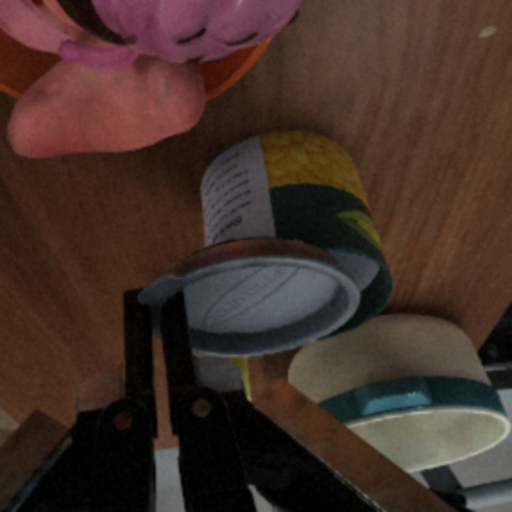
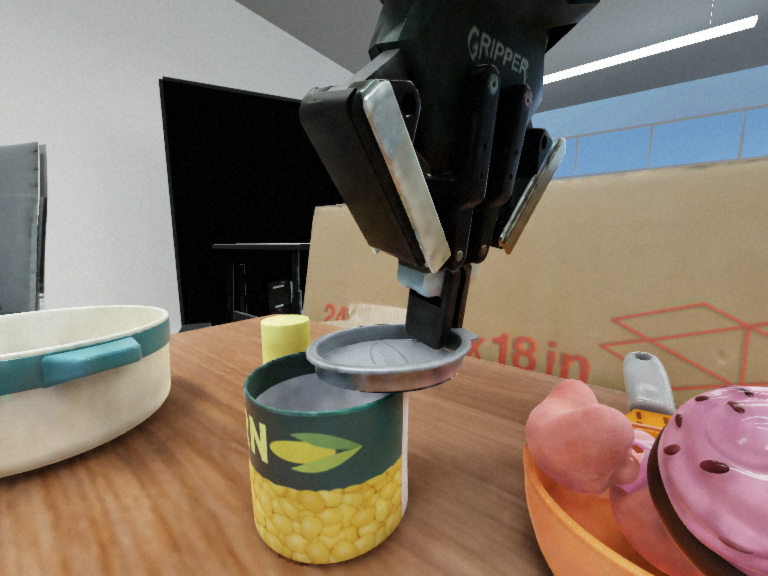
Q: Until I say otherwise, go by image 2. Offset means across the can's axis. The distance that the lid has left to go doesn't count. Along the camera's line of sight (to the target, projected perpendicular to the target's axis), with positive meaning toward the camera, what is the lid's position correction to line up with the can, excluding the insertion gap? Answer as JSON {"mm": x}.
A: {"mm": 1.2}
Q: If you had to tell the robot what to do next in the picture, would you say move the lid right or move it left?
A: I'd say move it left.
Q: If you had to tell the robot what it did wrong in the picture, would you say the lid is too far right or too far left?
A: I'd say it's too far right.
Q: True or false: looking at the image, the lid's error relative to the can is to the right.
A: True
